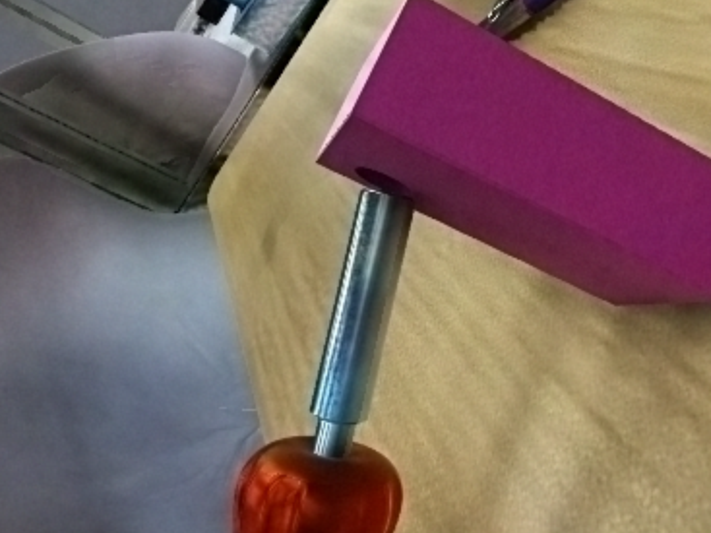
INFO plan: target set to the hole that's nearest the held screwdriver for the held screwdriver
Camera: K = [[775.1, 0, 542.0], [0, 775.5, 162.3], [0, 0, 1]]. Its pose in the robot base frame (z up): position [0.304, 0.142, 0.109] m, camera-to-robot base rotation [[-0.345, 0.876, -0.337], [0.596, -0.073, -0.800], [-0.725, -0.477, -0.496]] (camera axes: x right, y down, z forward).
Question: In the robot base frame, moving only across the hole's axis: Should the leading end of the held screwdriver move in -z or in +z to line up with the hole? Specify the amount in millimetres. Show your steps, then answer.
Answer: Move right ≈ -1.9 mm, along [0.00, 0.37, -0.93]
Move away from the camera ≈ -1.1 mm, along [0.00, -0.93, -0.37]
z: -1.9 × -0.93 + -1.1 × -0.37 = 2.2 mm
Final answer: +z, 2.2 mm
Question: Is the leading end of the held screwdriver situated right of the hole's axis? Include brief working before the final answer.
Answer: Leading end at [388, 193], hole at [383, 181]
Gap along the axis ≈ 1.4 mm
Pushed straight in, it lands at [392, 187]
Its miss has a component of 10.2 px right
Scale that way ≈ 5.51 px/mm
Offset = 10.2 / 5.51 = 1.9 mm
Final answer: yes
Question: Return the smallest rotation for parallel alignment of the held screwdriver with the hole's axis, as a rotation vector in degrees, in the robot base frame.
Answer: [0, -15, 5]
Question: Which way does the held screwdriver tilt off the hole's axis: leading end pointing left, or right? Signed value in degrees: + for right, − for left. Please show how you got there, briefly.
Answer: Leading end at [388, 193]
50 mm back along its center line: [326, 471]
If it were straight, that would be at [262, 467]
The difference has a component of 62.3 px right
At about 5.97 px/mm, that's 62.3 / 5.97 = 10.4 mm
Its back end leans asin(10.4 / 50) = 12° that way, so its leading end points left
Final answer: -12
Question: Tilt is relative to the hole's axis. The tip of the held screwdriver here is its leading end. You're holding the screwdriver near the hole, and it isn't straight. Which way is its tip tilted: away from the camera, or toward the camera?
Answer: toward
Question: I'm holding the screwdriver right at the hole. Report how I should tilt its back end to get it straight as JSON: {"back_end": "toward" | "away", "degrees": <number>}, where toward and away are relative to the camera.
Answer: {"back_end": "toward", "degrees": 10}
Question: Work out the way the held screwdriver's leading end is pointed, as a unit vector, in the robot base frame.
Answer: [-0.96, 0.08, 0.26]
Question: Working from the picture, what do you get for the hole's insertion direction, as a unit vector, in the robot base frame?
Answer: [-1.00, 0.00, 0.00]
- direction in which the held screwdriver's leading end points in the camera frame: [0.19, -0.97, 0.13]
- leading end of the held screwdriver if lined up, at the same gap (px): [380, 188]
